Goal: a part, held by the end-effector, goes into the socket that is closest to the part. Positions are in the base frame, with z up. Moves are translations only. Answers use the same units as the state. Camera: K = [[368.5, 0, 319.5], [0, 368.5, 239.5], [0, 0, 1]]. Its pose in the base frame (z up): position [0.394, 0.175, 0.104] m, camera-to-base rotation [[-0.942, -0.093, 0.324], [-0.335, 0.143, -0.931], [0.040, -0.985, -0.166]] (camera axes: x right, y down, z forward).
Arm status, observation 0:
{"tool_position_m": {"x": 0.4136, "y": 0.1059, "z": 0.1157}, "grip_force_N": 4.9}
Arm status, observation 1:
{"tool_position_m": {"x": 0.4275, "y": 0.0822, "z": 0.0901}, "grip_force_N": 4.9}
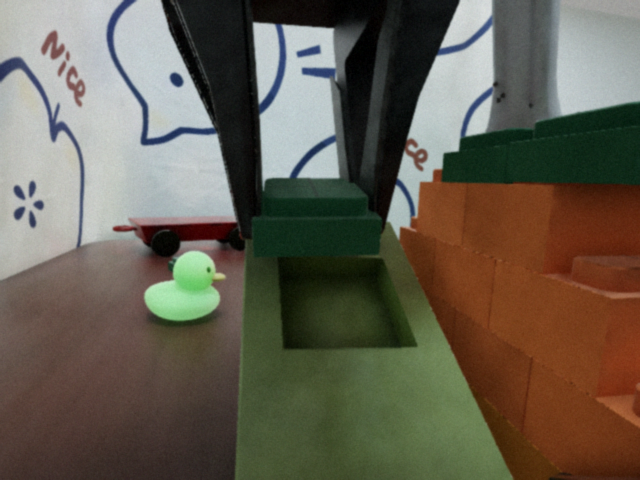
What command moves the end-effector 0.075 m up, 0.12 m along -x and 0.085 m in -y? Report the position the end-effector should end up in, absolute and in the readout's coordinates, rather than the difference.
{"x": 0.3075, "y": -0.0028, "z": 0.1651}

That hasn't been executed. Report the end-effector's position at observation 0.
{"x": 0.4136, "y": 0.1059, "z": 0.1157}

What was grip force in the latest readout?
4.9 N

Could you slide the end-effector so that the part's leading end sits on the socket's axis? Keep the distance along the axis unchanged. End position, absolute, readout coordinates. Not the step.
{"x": 0.4145, "y": 0.0874, "z": 0.0838}
